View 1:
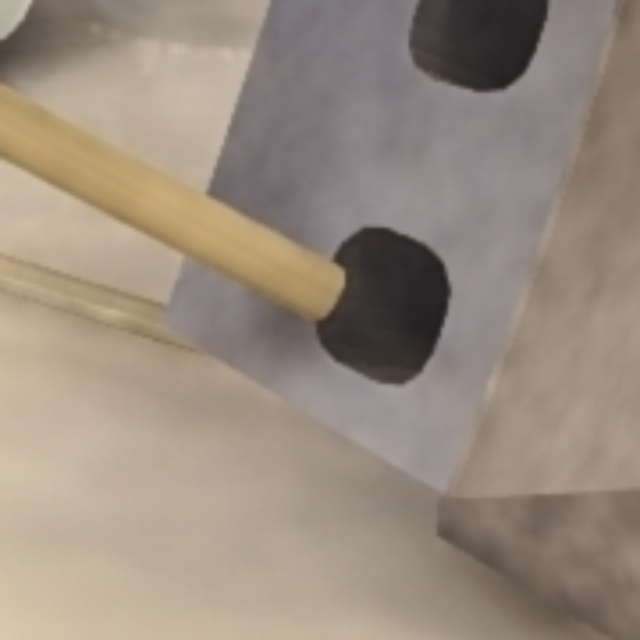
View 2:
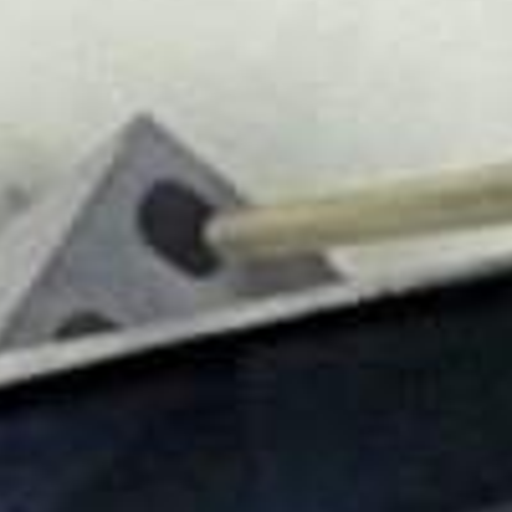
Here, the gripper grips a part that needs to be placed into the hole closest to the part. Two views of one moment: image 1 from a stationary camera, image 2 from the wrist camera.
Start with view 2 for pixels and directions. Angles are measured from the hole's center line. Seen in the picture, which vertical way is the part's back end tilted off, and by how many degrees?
Down, 18°
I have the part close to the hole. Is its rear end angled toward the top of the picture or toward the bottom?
Bottom
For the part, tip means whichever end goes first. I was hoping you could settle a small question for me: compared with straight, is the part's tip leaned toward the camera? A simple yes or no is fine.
No
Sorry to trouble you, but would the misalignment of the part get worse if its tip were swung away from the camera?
Yes
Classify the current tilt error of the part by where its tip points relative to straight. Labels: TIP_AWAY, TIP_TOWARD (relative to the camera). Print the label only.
TIP_AWAY
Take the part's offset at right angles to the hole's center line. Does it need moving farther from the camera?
No.
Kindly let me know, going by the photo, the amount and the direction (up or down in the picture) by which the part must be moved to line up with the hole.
Up, 3.3 mm
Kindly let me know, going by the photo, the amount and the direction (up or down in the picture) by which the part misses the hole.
Down, 3.3 mm
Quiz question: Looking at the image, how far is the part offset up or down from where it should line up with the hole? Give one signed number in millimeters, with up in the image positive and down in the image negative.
-3.3 mm
